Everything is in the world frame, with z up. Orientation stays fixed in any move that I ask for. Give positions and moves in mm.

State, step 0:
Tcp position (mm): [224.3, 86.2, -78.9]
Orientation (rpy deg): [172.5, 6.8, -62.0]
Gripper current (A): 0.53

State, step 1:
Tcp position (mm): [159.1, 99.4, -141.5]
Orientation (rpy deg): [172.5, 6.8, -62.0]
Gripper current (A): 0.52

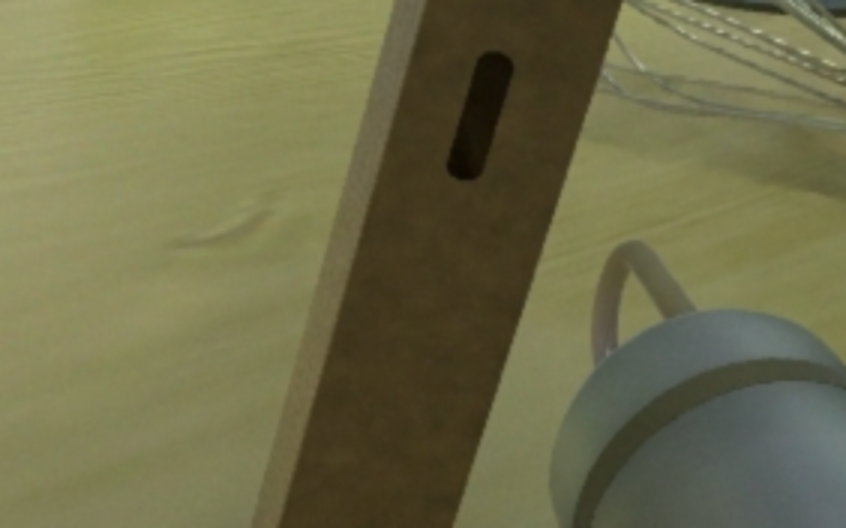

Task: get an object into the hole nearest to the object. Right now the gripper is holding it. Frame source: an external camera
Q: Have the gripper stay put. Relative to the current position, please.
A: [0.0, 0.0, 0.0]
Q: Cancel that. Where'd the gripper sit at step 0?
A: [224.3, 86.2, -78.9]
